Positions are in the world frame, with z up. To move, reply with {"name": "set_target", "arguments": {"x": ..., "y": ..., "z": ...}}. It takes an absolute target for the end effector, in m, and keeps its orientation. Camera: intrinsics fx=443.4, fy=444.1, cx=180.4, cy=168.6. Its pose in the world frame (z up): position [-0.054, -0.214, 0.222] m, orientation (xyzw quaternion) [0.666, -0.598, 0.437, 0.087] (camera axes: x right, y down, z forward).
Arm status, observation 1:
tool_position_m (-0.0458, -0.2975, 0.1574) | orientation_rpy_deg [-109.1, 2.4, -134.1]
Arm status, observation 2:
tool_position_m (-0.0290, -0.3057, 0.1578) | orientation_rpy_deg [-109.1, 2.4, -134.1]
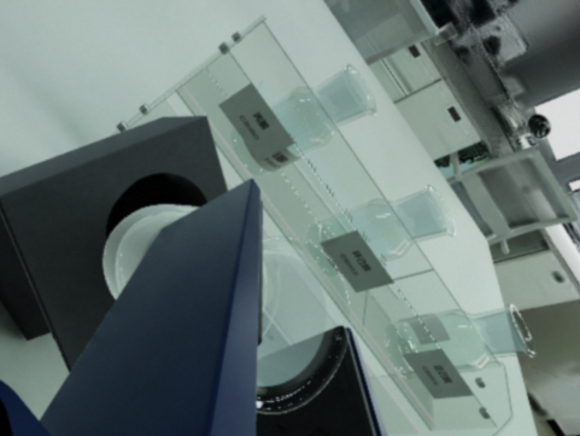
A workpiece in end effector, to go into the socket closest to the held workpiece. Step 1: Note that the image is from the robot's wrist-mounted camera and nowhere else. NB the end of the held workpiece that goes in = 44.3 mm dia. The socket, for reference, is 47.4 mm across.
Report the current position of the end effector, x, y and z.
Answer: (-0.0290, -0.3057, 0.1578)
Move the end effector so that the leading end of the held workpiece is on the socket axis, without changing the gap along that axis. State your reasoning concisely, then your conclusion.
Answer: Now at (-0.0290, -0.3057, 0.1578)
Move by (0.0088, -0.0007, 0.0062)
x: -0.0290 + 0.0088 = -0.0202
y: -0.3057 - 0.0007 = -0.3064
z: 0.1578 + 0.0062 = 0.1640
Answer: {"name": "set_target", "arguments": {"x": -0.0202, "y": -0.3064, "z": 0.1640}}
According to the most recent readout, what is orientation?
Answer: [-109.1, 2.4, -134.1]
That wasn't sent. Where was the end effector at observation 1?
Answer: (-0.0458, -0.2975, 0.1574)
